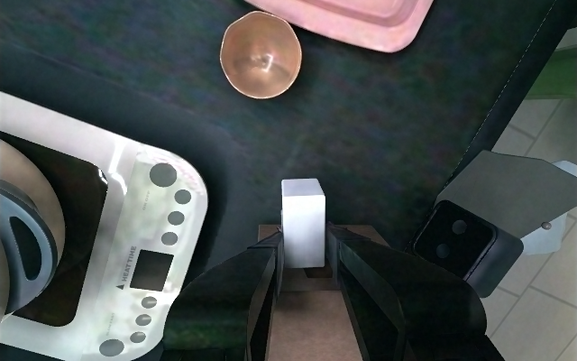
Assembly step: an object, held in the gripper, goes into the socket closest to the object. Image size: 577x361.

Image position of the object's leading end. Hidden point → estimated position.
(302, 252)
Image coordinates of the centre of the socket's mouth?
(322, 262)
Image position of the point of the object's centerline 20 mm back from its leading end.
(302, 217)
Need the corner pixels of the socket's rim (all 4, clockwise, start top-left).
(298, 249), (335, 249), (349, 277), (305, 278)
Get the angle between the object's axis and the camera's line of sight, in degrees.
60
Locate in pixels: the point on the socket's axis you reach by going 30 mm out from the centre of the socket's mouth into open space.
(326, 208)
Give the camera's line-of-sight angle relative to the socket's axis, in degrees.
61
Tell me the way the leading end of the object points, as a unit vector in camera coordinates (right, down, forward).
[0.03, 0.96, 0.28]
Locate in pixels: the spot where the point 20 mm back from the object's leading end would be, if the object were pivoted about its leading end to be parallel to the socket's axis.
(304, 217)
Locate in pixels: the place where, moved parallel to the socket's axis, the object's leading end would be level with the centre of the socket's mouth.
(302, 261)
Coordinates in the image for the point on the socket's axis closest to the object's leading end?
(322, 253)
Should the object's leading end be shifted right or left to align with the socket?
right
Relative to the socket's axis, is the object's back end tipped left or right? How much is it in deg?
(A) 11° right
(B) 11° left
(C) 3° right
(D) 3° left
D
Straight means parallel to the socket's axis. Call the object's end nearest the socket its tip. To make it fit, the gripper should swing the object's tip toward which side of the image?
Left
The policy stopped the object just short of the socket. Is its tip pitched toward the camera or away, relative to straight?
Its tip is pitched away from the camera.
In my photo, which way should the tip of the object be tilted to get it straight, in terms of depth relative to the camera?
Toward the camera
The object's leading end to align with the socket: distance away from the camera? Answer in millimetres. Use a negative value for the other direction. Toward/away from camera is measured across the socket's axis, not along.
+1.4
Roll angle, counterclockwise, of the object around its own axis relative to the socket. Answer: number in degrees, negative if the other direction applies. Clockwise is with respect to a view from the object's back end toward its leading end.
-2
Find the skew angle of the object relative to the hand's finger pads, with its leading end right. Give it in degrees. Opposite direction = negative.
0
